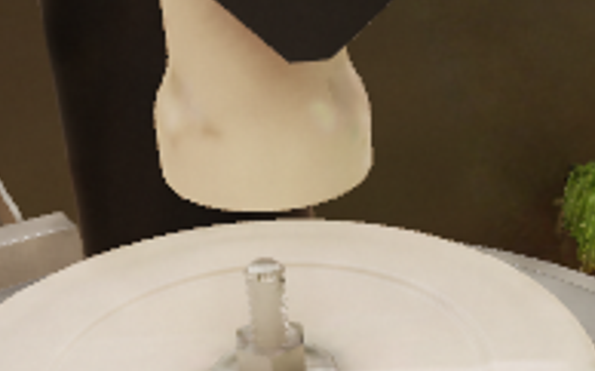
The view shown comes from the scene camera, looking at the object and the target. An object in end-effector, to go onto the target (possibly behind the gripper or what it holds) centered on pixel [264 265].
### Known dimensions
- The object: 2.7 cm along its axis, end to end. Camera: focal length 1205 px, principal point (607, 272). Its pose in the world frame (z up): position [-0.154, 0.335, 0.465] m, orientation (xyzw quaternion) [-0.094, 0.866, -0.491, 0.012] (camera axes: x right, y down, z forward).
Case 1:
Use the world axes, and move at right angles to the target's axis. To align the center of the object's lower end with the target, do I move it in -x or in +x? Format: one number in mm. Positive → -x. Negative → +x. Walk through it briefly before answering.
Move right ≈ -1.5 mm, along [-0.90, -0.43, 0.00]
Move away from the camera ≈ 2.9 mm, along [0.43, -0.90, 0.00]
x: -1.5 × -0.9 + 2.9 × 0.43 = 2.6 mm
=> -2.6

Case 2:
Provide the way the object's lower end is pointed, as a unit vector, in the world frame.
[-0.02, 0.00, -1.00]

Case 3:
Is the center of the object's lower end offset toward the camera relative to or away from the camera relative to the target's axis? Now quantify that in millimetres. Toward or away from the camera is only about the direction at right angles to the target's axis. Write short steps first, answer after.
Lower end at (269, 166), target at (264, 265)
Gap along the axis ≈ 14.2 mm
Pushed straight on, it lands at (278, 277)
Its miss has a component of 12.7 px toward the camera
Scale that way ≈ 4.44 px/mm
Offset = 12.7 / 4.44 = 2.9 mm
=> Toward, 2.9 mm

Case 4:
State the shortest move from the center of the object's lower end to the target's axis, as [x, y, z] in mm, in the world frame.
[2.6, -1.9, 0.0]

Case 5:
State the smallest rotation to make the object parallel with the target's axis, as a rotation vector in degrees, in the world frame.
[0, -1, 0]

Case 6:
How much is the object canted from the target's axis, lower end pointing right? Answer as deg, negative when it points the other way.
1

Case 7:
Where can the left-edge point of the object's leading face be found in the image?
(163, 173)

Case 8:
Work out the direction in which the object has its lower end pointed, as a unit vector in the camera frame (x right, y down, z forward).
[-0.06, 0.86, 0.51]

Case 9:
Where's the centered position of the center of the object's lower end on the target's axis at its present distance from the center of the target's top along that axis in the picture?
(254, 155)
